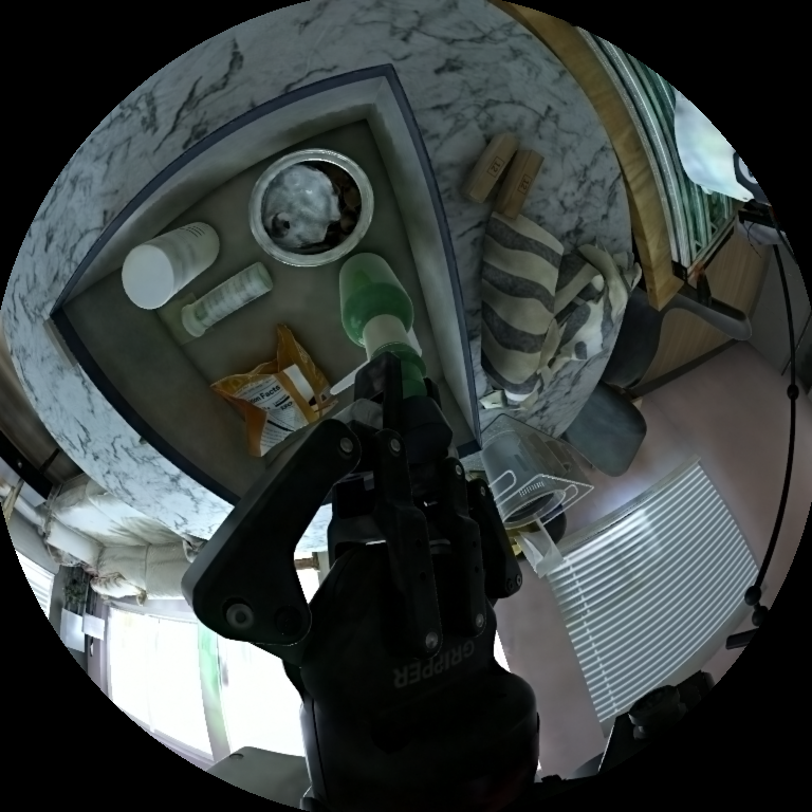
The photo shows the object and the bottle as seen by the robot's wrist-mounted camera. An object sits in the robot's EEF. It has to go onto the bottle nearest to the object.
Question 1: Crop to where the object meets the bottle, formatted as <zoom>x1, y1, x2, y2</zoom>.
<zoom>330, 360, 440, 470</zoom>
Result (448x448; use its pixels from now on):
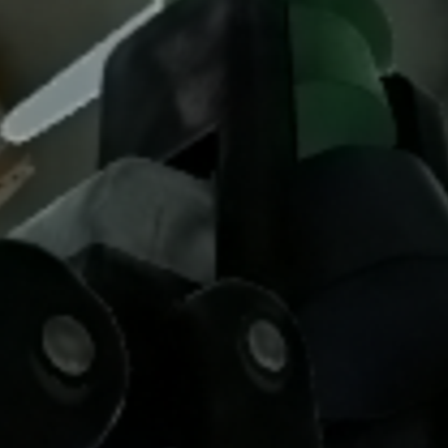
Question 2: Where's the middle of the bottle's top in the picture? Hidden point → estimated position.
[306, 154]
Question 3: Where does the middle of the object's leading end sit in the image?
[334, 232]
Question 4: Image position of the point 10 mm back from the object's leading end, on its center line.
[367, 306]
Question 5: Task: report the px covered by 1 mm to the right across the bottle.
9.4
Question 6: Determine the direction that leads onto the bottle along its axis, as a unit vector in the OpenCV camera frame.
[-0.22, -0.67, 0.71]
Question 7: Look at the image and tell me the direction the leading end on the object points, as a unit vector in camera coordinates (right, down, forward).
[-0.28, -0.65, 0.71]
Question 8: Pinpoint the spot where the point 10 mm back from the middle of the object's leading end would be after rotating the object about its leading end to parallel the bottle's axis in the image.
[359, 309]
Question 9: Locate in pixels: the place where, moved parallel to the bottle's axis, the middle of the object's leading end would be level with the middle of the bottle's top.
[303, 139]
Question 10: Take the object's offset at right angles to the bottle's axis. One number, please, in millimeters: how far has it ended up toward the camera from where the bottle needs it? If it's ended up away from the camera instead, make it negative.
+2.3 mm
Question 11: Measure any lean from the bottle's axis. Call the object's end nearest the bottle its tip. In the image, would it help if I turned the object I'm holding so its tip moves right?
Yes
